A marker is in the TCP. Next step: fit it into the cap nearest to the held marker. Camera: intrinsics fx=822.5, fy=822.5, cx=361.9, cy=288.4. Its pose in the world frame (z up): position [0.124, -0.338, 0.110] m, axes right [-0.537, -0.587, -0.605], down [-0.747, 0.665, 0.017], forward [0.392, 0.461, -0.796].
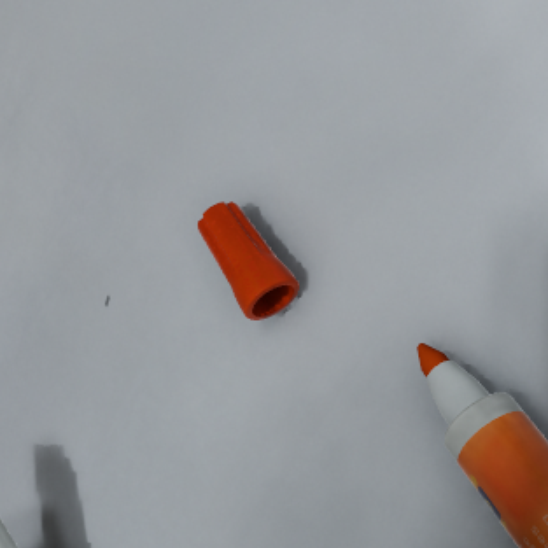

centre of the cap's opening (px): (273, 301)
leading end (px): (418, 344)
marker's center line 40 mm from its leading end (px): (534, 493)
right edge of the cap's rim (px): (293, 287)
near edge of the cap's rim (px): (266, 293)
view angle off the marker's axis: 60 degrees
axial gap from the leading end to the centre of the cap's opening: 31 mm
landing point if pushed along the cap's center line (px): (341, 238)
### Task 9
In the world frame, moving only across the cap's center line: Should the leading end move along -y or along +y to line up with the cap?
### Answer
+y
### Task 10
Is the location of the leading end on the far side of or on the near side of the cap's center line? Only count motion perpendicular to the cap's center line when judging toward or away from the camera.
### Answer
near side
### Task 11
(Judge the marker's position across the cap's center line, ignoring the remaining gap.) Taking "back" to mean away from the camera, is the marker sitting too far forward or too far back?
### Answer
too far forward
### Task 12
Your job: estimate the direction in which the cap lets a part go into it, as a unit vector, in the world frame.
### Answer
[1.00, 0.00, 0.00]
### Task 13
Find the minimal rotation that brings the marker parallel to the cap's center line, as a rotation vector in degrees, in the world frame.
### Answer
[0, -10, -7]
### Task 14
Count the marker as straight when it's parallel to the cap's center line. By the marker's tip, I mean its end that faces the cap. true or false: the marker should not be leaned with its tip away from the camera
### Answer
true
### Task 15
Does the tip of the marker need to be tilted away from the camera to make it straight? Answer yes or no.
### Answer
no
